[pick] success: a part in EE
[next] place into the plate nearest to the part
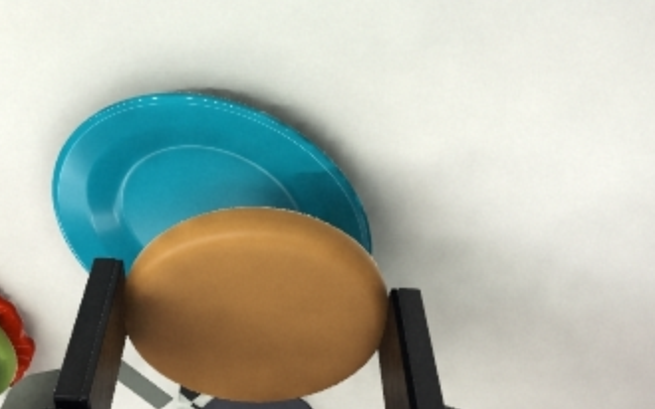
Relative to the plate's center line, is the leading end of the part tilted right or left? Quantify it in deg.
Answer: Left, 11.5°
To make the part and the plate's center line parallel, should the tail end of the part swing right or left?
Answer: Left
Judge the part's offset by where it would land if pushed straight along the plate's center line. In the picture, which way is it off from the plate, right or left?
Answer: right
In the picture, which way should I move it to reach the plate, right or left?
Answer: left
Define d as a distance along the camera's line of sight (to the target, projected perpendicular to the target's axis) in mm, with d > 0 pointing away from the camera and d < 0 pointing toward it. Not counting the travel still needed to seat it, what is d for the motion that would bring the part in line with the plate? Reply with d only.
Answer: 16
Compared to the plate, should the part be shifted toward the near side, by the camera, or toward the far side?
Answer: Toward the far side, 16 mm.
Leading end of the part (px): [255, 297]
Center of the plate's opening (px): [203, 237]
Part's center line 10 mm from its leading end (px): [254, 329]
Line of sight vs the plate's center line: 46.8°
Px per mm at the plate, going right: 3.3
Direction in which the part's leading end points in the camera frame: [0.02, -0.59, 0.81]
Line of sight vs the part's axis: 48.9°
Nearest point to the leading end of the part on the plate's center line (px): [173, 309]
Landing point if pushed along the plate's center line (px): [277, 223]
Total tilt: 11.9°
